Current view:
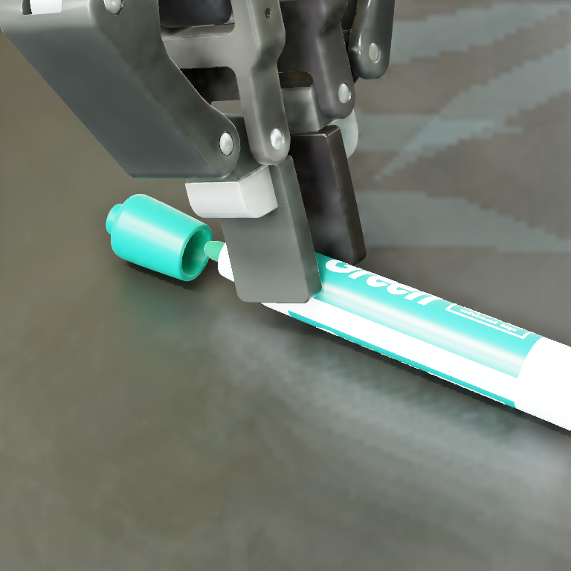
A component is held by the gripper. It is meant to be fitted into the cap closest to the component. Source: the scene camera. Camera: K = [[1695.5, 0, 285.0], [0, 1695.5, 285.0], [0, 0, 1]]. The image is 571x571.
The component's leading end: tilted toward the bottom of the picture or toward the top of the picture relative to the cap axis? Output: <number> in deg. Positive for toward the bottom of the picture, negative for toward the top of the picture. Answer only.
-0.7
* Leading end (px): x=206, y=246
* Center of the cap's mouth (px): x=196, y=252
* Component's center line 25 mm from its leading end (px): x=286, y=277
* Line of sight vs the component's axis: 61.7 degrees
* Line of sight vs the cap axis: 60.9 degrees
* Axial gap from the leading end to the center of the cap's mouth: 2.3 mm
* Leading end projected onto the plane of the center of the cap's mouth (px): x=199, y=244
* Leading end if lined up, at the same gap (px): x=203, y=255
